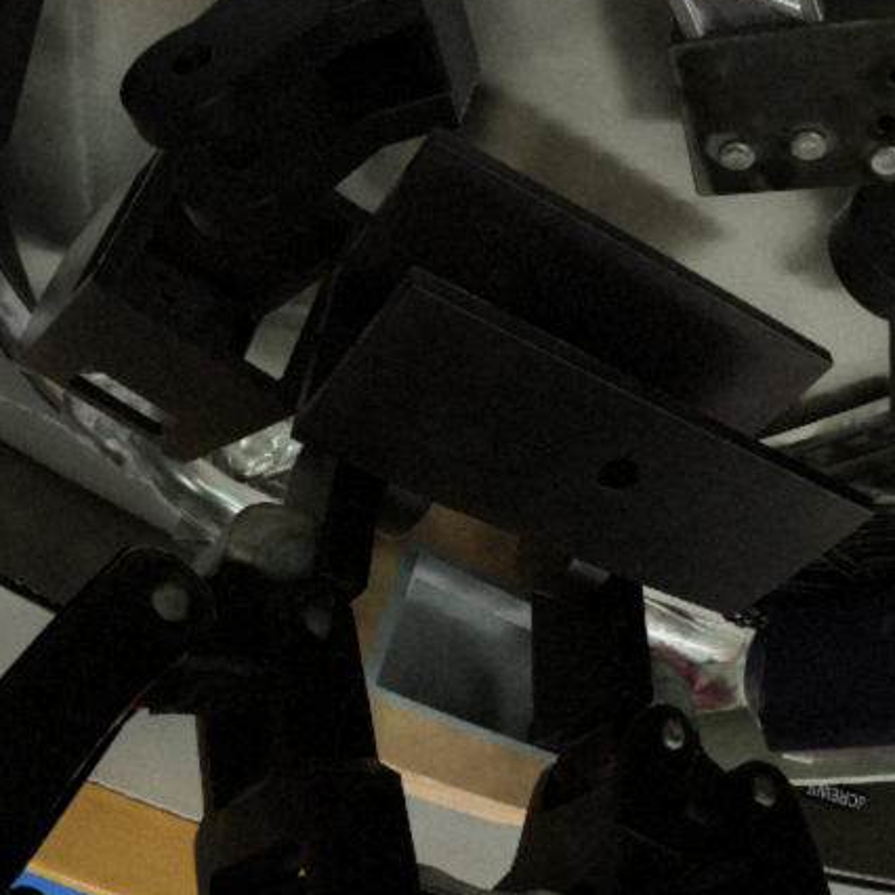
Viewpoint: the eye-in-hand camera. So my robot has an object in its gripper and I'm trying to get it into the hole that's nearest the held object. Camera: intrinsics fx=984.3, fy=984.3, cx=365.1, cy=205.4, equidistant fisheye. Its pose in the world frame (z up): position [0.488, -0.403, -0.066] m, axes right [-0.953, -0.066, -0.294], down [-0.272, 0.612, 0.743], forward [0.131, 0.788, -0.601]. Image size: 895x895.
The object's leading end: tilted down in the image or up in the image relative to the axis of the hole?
down
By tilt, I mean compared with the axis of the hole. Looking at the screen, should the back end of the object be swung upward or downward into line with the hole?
downward
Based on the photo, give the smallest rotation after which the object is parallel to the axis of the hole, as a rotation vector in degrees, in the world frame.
[-15, 8, -7]
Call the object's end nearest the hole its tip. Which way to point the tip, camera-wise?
Away from the camera.
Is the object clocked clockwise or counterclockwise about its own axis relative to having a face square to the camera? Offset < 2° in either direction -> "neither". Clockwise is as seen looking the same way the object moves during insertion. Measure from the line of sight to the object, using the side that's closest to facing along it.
counterclockwise
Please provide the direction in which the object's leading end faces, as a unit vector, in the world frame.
[0.34, 0.89, 0.30]
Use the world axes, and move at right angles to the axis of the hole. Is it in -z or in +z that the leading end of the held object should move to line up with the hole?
+z
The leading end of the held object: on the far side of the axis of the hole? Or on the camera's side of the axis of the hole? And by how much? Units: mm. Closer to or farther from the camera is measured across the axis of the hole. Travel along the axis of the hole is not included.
12.3 mm to the camera's side
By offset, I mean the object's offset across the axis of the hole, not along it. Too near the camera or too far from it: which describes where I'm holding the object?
Too near the camera.
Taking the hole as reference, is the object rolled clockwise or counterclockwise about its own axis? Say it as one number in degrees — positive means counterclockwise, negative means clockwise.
1
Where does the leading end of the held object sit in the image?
[449, 534]
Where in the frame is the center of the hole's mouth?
[495, 660]
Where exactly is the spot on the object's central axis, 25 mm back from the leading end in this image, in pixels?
[537, 458]
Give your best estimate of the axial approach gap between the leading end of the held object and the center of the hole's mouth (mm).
9.0
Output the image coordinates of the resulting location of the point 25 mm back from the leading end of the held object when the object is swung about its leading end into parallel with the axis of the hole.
[547, 508]
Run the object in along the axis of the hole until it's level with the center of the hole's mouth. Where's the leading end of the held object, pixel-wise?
[420, 542]
